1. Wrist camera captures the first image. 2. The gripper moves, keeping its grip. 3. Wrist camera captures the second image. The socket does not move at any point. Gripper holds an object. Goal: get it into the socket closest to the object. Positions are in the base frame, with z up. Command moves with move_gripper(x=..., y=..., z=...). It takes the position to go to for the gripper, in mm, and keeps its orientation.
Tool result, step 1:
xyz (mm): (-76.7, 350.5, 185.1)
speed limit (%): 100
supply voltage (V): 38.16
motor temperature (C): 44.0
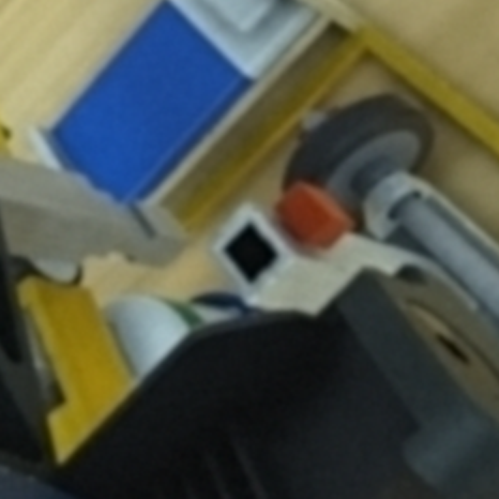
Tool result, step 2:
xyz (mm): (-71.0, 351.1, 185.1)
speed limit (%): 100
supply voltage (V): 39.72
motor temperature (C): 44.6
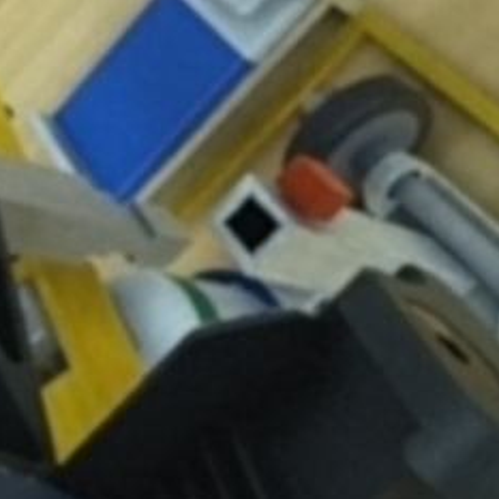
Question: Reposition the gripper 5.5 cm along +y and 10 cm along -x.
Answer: move_gripper(x=-171.0, y=406.1, z=185.1)
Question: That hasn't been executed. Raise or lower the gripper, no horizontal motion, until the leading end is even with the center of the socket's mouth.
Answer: move_gripper(x=-71.0, y=351.1, z=172.0)
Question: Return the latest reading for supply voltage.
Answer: 39.72 V
